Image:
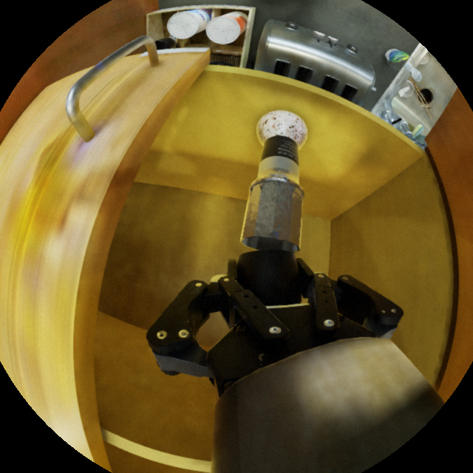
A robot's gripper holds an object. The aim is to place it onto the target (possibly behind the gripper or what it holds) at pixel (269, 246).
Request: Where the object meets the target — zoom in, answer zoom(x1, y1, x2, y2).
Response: zoom(220, 200, 350, 330)
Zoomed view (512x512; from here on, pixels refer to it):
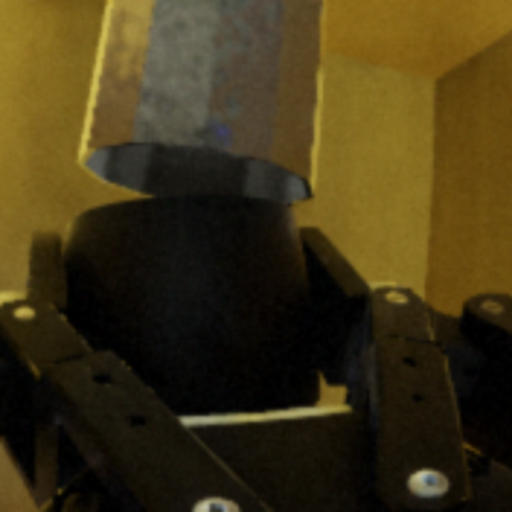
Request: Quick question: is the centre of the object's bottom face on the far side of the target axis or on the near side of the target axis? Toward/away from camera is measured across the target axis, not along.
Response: far side
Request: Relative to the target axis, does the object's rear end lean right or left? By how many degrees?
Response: 11° right
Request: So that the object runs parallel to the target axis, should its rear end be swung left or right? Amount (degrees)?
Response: 11° left
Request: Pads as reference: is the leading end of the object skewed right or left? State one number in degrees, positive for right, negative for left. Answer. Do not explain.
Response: 0
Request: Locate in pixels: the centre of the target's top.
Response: (195, 181)
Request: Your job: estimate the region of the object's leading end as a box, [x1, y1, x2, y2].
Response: [67, 192, 294, 238]
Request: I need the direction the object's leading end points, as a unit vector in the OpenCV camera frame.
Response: [-0.01, -0.95, 0.30]
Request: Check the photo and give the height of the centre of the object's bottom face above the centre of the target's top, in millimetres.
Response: 6
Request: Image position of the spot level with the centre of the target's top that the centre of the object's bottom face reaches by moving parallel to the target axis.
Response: (184, 194)
